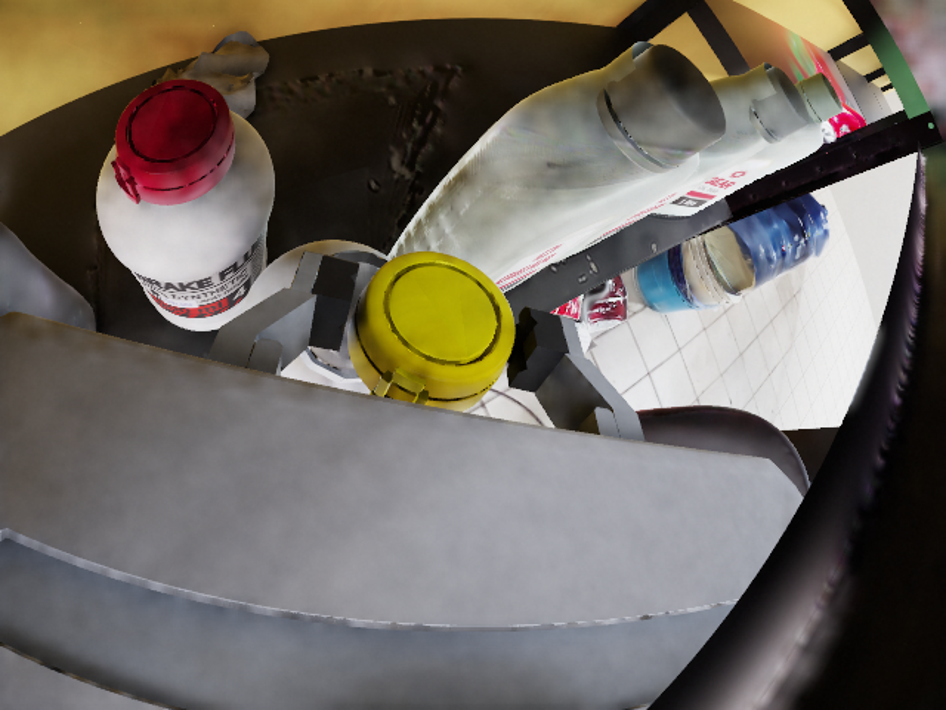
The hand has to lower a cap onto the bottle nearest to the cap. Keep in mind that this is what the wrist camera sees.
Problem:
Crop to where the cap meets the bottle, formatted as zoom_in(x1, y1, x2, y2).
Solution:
zoom_in(270, 200, 540, 470)
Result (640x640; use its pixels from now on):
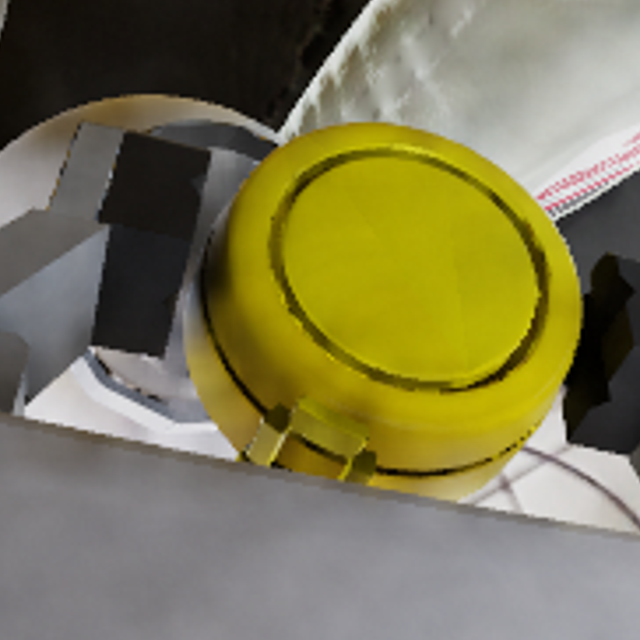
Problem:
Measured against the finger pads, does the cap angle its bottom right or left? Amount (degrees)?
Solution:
0°
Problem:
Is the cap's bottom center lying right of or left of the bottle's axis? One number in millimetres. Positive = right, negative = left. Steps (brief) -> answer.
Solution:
Bottom at (362, 352), bottle at (211, 261)
Gap along the axis ≈ 14.3 mm
Pushed straight on, it lands at (325, 369)
Its miss has a component of 117.7 px right
Scale that way ≈ 7.47 px/mm
Offset = 117.7 / 7.47 = 15.8 mm
Final answer: 15.8
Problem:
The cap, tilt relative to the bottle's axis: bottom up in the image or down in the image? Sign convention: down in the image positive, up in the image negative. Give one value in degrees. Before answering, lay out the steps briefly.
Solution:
Bottom at (362, 352)
10 mm back along its center line: (387, 308)
If it were straight, that would be at (393, 337)
The difference has a component of 30.2 px up in the image
At about 8.84 px/mm, that's 30.2 / 8.84 = 3.4 mm
Its tail end leans asin(3.4 / 10) = 20° that way, so its bottom points down in the image
Final answer: 20
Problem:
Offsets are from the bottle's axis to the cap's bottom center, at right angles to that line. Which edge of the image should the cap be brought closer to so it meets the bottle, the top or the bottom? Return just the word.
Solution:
top
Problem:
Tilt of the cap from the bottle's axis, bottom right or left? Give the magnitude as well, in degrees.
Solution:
right, 3°
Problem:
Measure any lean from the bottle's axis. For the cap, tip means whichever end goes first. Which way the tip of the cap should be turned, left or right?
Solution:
It should be turned to the left.
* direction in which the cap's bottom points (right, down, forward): [-0.36, 0.48, 0.80]
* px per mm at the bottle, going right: 7.6
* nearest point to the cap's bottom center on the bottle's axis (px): (238, 232)
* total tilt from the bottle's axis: 20°
